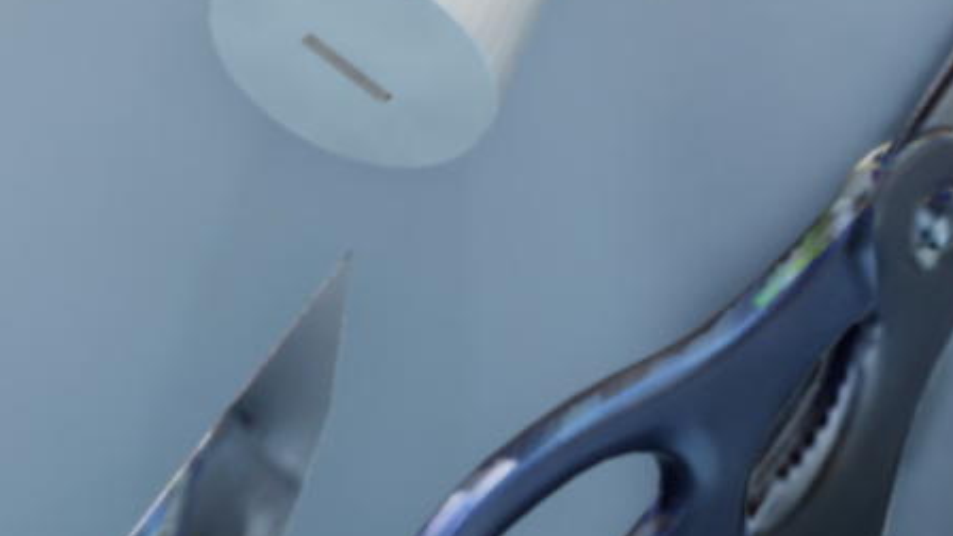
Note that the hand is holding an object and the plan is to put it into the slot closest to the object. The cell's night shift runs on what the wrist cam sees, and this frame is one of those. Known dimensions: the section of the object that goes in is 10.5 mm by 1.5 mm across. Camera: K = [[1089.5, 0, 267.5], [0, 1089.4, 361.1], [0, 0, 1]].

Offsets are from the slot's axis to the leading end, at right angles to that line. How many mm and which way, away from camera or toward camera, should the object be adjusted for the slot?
5.3 mm toward the camera.
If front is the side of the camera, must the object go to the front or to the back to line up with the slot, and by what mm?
To the front, 5.3 mm.
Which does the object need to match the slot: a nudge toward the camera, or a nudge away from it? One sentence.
It needs a nudge toward the camera.
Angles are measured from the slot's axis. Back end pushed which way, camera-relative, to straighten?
Toward the camera.
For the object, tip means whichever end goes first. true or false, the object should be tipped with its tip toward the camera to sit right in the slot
false
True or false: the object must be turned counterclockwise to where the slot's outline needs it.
False
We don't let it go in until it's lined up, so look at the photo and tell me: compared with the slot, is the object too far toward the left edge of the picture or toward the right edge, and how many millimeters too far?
Toward the right edge, 8.6 mm
